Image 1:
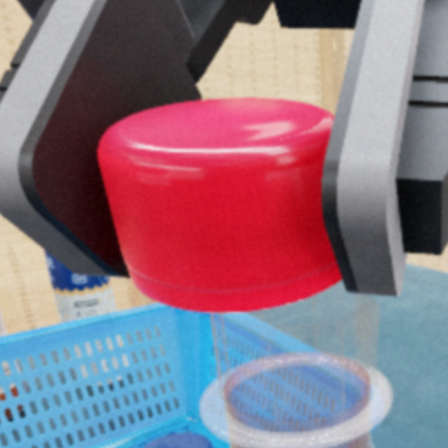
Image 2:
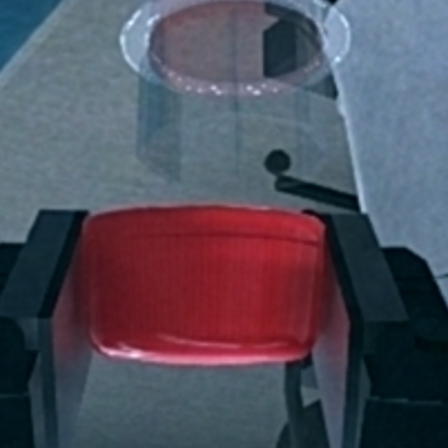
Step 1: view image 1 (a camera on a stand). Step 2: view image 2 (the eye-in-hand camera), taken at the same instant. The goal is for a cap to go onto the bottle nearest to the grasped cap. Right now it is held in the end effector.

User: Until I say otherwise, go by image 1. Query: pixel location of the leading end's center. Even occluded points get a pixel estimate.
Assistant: [252, 253]

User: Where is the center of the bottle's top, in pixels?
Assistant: [294, 298]

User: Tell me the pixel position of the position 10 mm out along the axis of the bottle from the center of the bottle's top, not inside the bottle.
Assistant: [290, 234]

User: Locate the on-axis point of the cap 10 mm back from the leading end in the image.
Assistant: [238, 183]

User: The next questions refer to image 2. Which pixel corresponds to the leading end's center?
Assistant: [203, 223]

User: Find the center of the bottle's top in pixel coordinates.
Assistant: [237, 156]

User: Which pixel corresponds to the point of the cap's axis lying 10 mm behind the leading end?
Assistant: [202, 299]

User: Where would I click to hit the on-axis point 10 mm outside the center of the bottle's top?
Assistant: [237, 227]

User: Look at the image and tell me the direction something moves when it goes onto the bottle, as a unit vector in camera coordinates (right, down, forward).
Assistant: [-0.01, -0.87, 0.49]

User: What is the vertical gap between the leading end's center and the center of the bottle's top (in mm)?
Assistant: 8

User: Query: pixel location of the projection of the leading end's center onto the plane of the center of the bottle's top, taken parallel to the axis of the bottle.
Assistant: [203, 169]

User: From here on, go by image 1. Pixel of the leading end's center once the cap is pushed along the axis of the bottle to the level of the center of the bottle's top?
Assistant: [257, 305]

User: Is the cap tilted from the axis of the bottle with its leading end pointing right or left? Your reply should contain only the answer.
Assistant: right

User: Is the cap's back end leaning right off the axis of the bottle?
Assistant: no

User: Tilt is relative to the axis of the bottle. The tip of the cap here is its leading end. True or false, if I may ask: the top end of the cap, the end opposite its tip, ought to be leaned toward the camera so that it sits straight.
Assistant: False

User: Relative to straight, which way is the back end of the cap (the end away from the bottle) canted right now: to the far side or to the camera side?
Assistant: Camera side

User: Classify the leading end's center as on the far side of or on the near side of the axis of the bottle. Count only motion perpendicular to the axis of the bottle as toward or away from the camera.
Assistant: near side

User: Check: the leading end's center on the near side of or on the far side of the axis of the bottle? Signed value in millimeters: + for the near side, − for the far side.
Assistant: 2

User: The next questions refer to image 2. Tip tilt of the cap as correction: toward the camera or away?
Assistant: As correction, the tip should be tilted 13° away from the camera.

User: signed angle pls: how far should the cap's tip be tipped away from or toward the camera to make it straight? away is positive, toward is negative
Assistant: +13°
